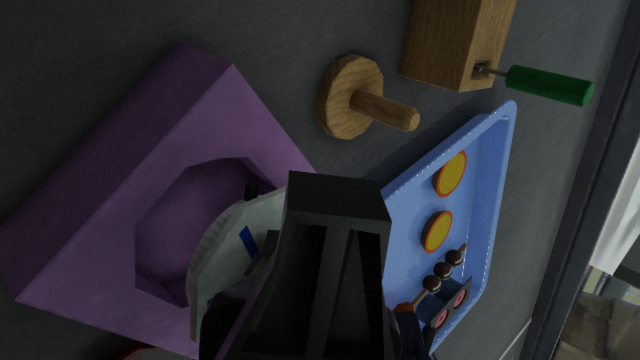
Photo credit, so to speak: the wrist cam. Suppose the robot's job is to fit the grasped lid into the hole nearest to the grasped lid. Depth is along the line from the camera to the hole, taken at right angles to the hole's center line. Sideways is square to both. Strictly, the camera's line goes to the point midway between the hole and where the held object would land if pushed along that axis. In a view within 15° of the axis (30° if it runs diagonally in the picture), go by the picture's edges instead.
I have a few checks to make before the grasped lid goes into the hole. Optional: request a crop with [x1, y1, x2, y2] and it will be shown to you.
[80, 60, 370, 350]
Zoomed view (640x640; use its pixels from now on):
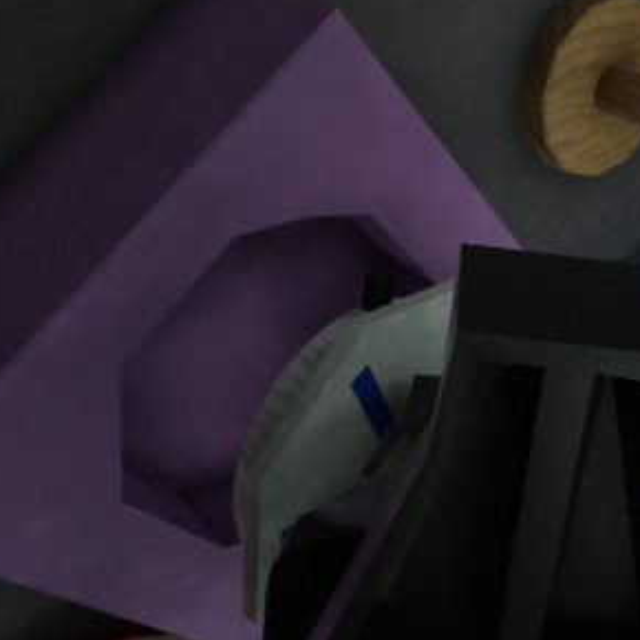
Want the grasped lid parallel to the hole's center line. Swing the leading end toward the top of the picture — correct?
yes
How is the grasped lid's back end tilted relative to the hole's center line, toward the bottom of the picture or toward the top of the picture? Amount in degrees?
9° up
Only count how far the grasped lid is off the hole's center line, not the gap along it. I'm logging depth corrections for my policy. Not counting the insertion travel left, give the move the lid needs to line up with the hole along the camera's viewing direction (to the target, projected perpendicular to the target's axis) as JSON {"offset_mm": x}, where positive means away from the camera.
{"offset_mm": -4}
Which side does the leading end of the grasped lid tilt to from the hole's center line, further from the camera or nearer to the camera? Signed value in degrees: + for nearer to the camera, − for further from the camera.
7
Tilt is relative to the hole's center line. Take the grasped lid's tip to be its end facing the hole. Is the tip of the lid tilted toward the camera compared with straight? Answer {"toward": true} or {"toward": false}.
{"toward": true}
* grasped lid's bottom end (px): [350, 433]
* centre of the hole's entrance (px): [295, 384]
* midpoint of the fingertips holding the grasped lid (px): [468, 478]
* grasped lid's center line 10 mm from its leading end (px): [384, 454]
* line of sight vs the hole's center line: 44°
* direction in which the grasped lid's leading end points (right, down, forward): [-0.80, -0.34, 0.49]
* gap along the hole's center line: 18 mm
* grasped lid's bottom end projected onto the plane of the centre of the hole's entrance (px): [304, 393]
